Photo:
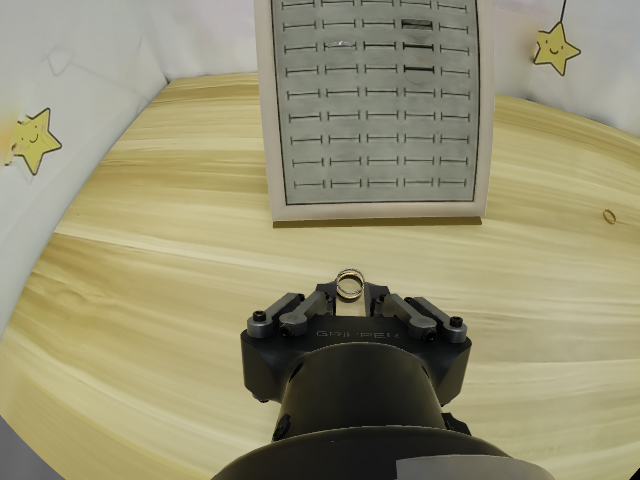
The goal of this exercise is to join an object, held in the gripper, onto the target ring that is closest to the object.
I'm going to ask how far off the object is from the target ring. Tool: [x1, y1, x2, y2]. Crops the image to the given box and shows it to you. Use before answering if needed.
[310, 230, 410, 330]
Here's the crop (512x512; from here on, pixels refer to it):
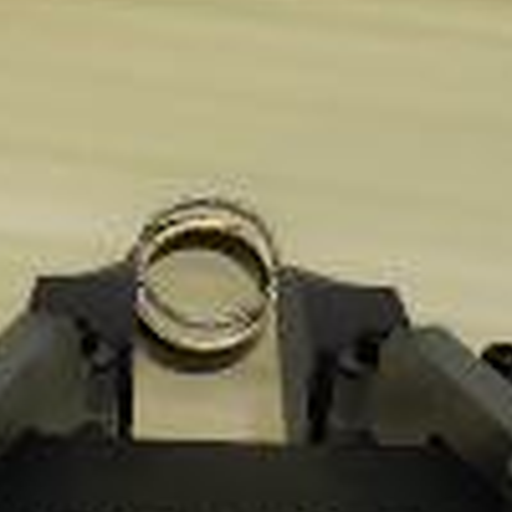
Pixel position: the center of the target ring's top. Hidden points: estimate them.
[205, 280]
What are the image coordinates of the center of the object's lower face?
[206, 265]
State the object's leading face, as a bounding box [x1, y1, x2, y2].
[133, 202, 279, 331]
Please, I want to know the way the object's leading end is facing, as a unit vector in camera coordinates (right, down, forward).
[0.03, 0.56, 0.83]
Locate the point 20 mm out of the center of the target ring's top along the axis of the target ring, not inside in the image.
[209, 215]
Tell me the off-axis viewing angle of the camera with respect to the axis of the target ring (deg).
26.6
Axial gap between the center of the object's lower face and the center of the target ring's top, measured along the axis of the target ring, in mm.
5.0 mm
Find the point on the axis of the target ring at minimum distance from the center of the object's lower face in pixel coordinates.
[206, 264]
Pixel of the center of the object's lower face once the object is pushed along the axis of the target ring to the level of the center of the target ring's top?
[205, 281]
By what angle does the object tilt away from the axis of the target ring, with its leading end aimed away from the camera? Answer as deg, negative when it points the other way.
+0.4
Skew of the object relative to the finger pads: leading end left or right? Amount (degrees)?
Unclear from this view: somewhere between 61.0° left and 10.0° right. I'd look again from closer, or from another side.
